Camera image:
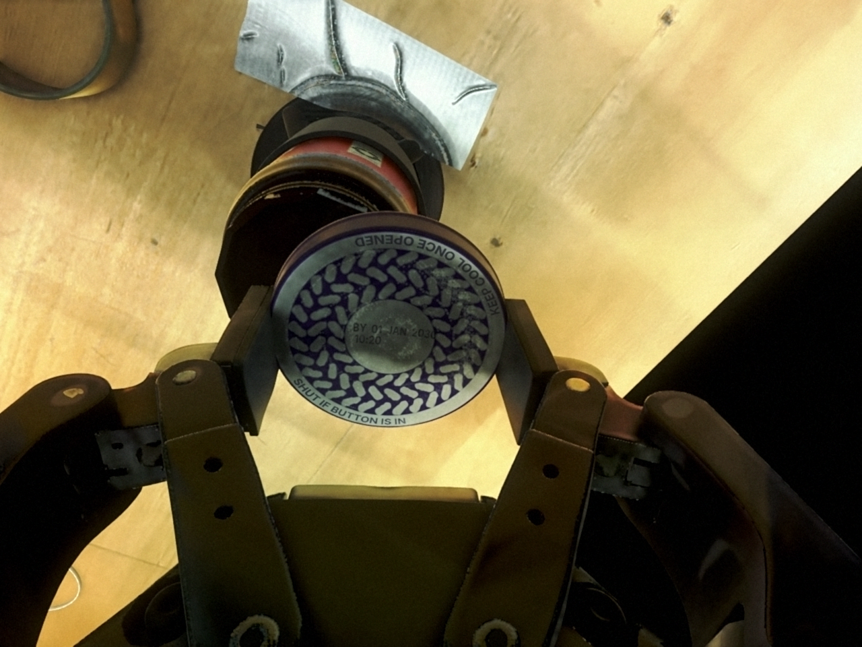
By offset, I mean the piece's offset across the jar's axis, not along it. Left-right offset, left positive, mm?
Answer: -25.1 mm
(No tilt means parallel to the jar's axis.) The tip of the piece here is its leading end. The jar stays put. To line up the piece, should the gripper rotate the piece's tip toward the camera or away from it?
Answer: Rotate the tip 5° away from the camera.
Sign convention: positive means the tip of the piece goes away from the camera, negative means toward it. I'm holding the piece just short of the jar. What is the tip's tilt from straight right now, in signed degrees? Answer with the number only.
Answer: -5
